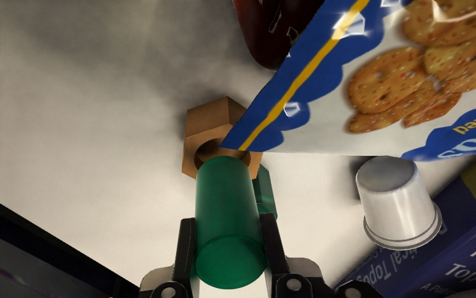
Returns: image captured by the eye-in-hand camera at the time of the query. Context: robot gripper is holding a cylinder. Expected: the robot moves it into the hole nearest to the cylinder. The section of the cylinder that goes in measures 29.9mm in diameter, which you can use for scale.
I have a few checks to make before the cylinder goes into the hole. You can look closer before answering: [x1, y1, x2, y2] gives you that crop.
[60, 8, 350, 298]
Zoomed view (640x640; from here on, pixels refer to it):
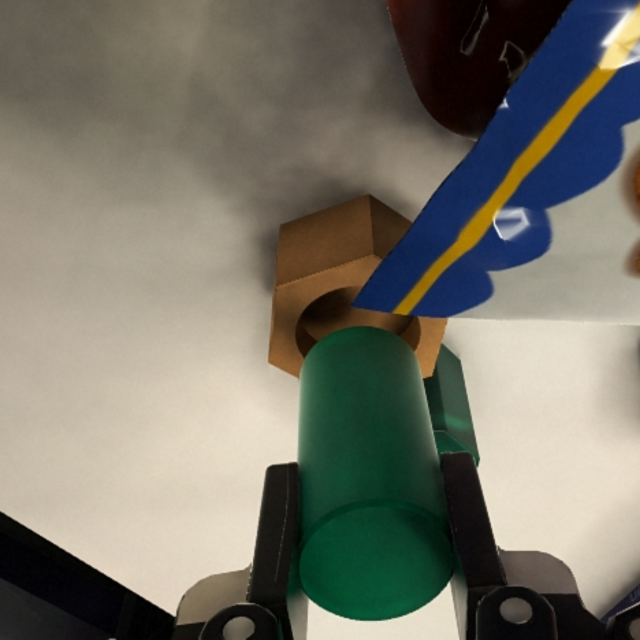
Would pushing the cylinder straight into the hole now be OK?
No. Swing the cylinder's tail end 13.1° away from the viewer, pivoting on its leading end. Move the cylinder 4 mm toward the viewer. Then push it straight in.
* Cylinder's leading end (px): (360, 377)
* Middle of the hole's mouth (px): (358, 335)
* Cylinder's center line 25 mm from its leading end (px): (364, 438)
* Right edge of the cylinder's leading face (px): (420, 373)
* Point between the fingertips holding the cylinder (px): (372, 490)
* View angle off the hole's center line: 42.3°
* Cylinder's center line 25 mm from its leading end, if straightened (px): (364, 457)
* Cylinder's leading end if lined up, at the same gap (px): (359, 366)
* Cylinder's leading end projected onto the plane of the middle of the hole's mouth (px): (358, 345)
